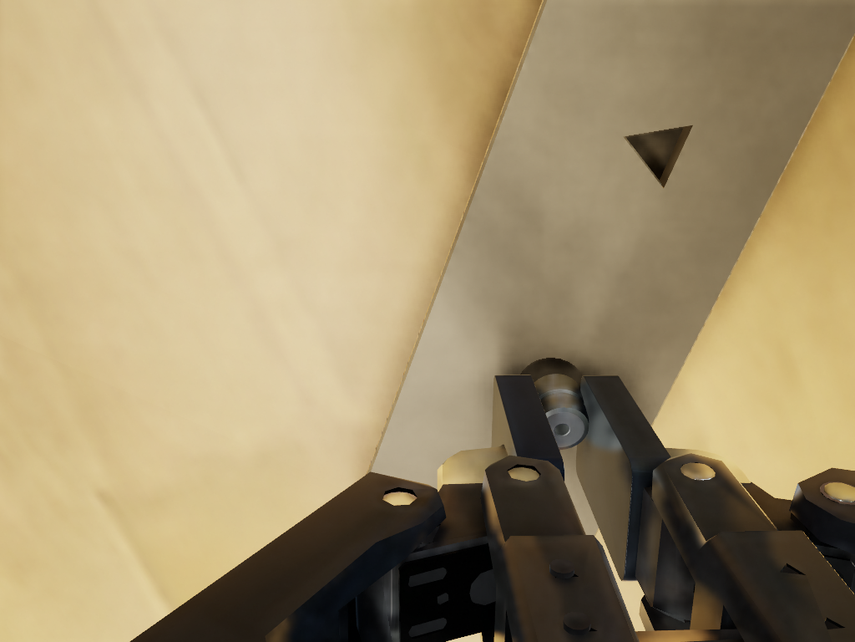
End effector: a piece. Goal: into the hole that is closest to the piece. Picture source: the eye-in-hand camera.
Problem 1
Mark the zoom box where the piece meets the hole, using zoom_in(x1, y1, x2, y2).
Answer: zoom_in(470, 290, 620, 440)
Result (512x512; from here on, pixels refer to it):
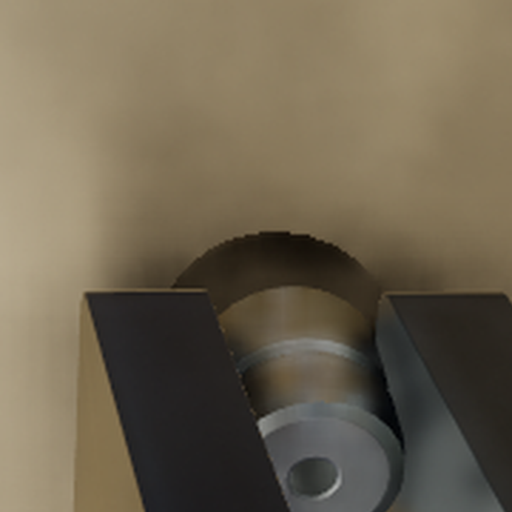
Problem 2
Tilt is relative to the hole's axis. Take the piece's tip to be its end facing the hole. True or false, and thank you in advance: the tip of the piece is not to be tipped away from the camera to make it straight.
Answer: False
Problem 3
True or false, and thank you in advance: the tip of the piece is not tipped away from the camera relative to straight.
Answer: True
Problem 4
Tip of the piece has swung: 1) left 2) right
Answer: 1
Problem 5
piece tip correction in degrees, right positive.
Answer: 7.7
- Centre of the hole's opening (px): (276, 341)
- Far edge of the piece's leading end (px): (283, 432)
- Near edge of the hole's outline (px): (274, 231)
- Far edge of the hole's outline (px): (277, 447)
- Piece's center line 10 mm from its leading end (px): (311, 468)
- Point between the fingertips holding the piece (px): (288, 454)
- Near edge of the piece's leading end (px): (286, 282)
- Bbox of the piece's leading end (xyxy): [193, 283, 376, 431]
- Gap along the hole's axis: 2.8 mm
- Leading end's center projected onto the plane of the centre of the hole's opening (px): (284, 337)
